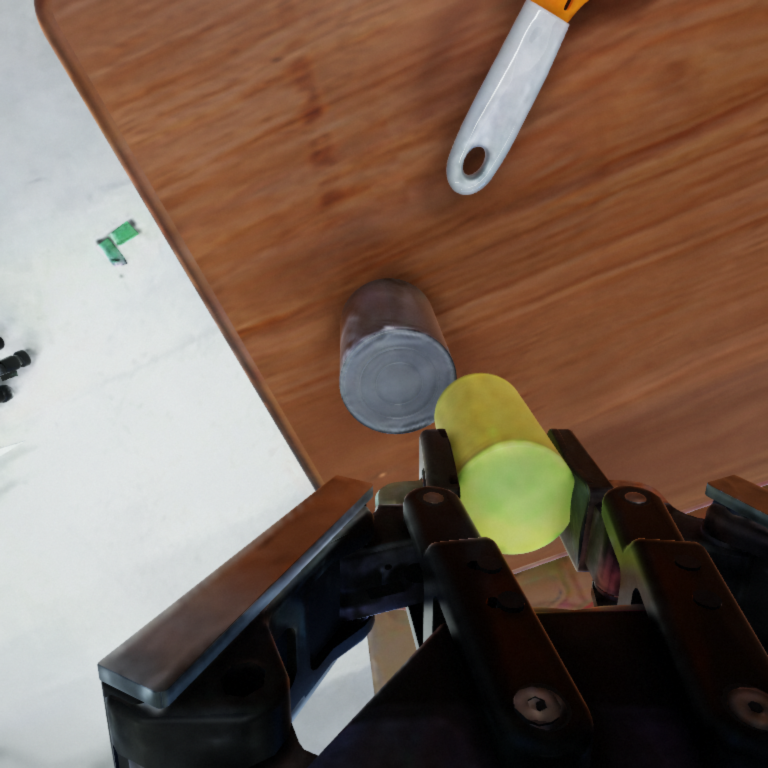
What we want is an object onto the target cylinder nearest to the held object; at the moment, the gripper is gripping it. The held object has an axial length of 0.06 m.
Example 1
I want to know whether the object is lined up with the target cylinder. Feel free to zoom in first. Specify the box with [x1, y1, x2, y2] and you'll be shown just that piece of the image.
[260, 230, 730, 700]
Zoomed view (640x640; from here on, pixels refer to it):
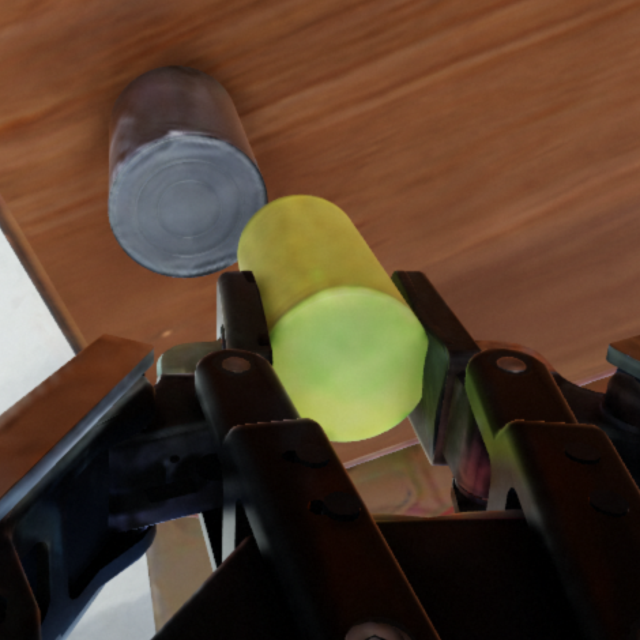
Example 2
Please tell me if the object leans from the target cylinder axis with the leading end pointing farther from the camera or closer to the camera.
farther
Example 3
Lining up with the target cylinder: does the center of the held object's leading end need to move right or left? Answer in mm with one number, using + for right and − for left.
-23.7
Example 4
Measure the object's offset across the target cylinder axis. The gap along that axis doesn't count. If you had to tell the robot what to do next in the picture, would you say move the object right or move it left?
I'd say move it left.
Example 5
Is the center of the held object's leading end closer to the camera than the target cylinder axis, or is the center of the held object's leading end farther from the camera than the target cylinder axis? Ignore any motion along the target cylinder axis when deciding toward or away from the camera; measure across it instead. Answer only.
farther
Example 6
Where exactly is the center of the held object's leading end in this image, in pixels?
(297, 251)
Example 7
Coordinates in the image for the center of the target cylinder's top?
(188, 210)
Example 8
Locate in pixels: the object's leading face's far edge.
(312, 305)
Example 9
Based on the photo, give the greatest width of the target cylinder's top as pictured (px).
161
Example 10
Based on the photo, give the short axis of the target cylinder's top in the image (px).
143
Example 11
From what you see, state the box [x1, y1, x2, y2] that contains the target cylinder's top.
[107, 135, 268, 278]
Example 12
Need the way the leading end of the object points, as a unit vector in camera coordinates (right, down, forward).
[0.01, -0.29, 0.96]
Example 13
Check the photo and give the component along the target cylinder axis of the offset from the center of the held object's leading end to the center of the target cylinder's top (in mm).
24.1
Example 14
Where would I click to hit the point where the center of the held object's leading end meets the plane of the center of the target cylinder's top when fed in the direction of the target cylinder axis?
(280, 207)
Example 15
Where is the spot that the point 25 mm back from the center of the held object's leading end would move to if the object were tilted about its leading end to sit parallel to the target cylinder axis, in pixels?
(320, 308)
